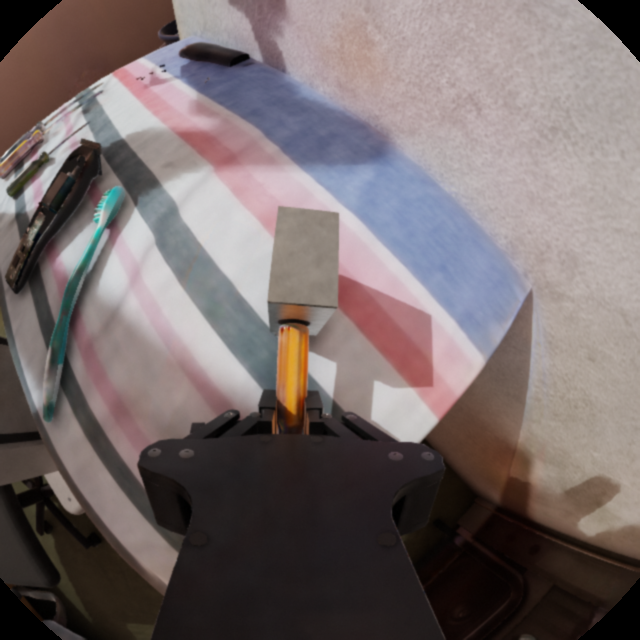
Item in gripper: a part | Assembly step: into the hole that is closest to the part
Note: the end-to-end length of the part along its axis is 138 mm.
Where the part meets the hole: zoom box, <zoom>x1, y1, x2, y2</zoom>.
<zoom>250, 280, 390, 420</zoom>
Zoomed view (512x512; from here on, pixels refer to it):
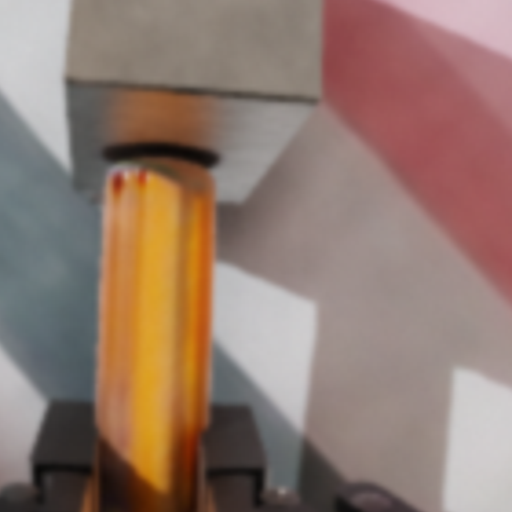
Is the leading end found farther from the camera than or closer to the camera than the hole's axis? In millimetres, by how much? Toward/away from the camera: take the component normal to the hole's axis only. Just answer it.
closer, 2.8 mm
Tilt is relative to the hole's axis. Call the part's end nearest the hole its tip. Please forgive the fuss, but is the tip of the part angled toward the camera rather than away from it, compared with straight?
Yes
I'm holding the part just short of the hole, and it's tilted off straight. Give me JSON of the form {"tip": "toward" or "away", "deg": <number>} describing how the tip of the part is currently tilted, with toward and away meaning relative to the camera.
{"tip": "toward", "deg": 4}
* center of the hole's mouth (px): [161, 157]
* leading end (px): [161, 159]
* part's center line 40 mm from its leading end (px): [150, 467]
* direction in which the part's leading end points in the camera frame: [0.03, -0.99, 0.17]
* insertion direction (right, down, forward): [0.04, -0.97, 0.24]
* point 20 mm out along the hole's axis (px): [152, 307]
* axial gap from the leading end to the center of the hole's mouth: 0.9 mm
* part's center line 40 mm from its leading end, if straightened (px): [145, 469]
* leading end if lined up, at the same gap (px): [160, 164]
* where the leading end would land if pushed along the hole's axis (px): [162, 152]
